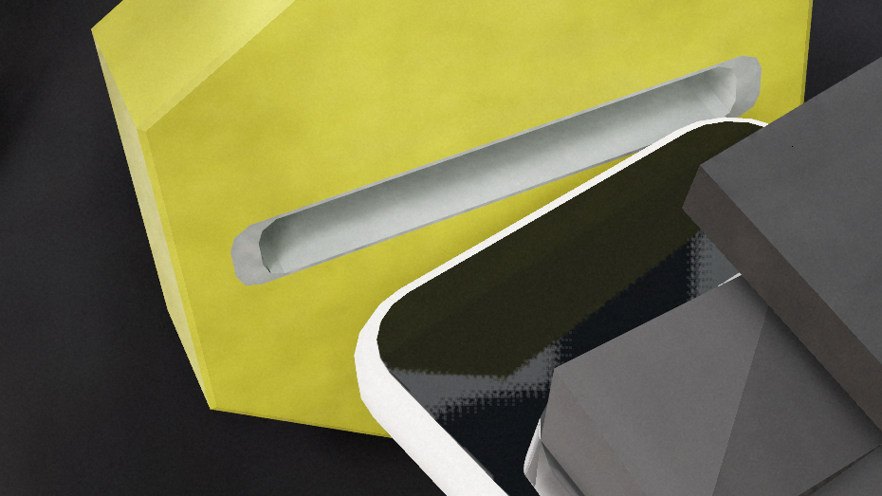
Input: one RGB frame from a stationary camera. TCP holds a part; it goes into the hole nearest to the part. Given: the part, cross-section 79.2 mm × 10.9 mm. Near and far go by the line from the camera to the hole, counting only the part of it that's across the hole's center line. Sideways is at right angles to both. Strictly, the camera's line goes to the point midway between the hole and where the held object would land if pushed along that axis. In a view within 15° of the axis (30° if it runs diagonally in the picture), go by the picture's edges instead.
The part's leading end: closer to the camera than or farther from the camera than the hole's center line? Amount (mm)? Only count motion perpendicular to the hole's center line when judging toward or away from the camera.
0 mm
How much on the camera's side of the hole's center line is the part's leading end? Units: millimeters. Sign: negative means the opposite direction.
0
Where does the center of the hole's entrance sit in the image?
x=504, y=168
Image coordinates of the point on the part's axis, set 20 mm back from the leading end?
x=627, y=301
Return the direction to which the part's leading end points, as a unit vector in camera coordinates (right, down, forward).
[-0.58, -0.56, 0.59]
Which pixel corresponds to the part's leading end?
x=539, y=224
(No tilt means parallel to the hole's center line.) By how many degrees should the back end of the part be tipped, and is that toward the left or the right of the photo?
13°, toward the left.
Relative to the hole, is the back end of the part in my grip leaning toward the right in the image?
Yes
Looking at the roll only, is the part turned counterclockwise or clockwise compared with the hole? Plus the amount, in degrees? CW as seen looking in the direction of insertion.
Clockwise, 1 degree
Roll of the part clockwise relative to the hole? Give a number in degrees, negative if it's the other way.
1
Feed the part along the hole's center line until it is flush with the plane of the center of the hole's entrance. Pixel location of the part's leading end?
x=503, y=170
